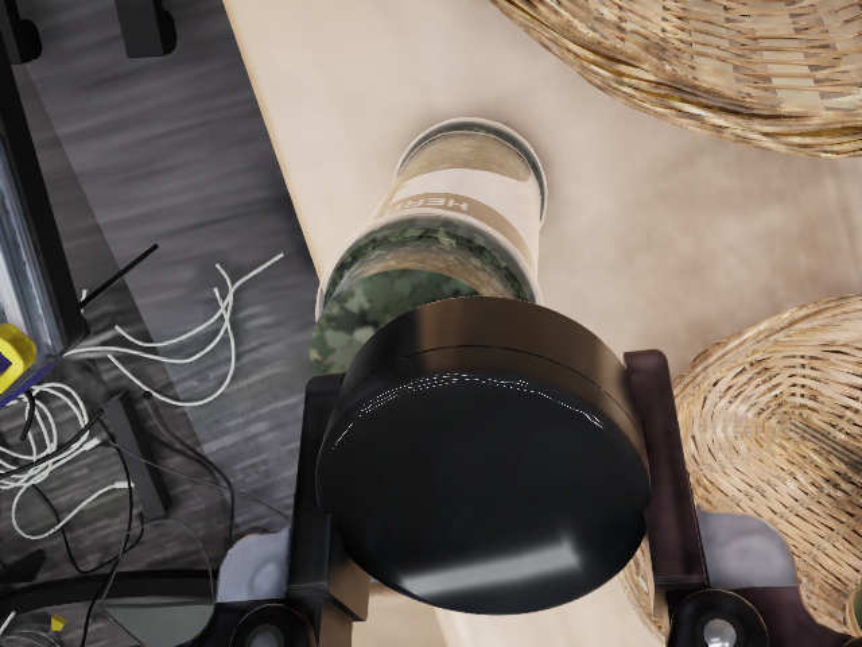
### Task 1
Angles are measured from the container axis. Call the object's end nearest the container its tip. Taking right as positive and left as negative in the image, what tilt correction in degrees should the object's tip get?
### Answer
2°
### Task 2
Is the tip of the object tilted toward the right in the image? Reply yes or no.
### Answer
no
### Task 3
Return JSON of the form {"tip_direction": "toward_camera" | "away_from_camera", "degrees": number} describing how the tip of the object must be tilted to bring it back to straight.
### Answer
{"tip_direction": "away_from_camera", "degrees": 7}
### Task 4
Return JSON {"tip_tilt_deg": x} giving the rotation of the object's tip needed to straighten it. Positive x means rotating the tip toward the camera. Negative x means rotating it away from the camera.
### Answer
{"tip_tilt_deg": -7}
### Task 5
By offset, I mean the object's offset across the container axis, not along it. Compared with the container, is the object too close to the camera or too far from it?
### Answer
Too close
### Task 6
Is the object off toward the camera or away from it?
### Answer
toward
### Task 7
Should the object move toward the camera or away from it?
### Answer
away
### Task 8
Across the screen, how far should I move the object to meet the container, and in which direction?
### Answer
14.9 mm to the left
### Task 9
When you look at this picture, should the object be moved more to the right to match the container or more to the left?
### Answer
left
